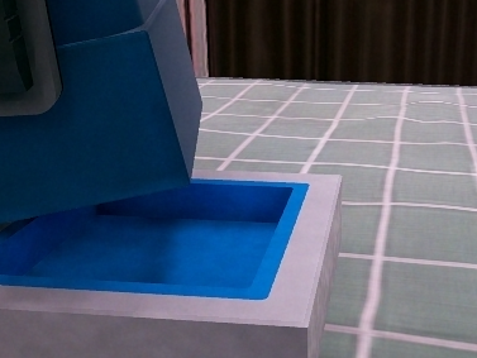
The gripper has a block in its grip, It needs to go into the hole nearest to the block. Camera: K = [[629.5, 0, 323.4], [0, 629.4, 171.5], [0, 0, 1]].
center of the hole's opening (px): [154, 222]
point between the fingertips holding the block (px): [52, 63]
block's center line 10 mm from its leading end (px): [76, 128]
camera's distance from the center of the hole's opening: 17.2 cm
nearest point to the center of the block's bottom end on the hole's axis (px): [151, 182]
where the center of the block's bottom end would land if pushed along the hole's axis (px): [92, 197]
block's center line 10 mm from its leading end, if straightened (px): [84, 126]
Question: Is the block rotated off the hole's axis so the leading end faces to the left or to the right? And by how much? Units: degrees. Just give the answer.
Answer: right, 11.7°
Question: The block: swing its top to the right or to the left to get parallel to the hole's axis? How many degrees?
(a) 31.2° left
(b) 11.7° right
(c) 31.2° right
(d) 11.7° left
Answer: b
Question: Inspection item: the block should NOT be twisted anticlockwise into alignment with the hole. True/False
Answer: True
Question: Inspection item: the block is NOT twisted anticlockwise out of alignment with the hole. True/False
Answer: False
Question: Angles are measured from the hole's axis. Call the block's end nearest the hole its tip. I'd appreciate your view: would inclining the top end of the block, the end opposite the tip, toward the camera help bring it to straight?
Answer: No
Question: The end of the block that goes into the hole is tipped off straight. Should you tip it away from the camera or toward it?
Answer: toward
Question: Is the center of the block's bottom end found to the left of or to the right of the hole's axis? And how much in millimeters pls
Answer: left, 16 mm
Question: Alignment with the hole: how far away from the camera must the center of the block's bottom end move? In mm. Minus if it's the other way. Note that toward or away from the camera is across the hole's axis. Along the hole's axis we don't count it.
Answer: -25
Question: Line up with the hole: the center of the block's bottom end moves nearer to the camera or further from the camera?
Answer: nearer
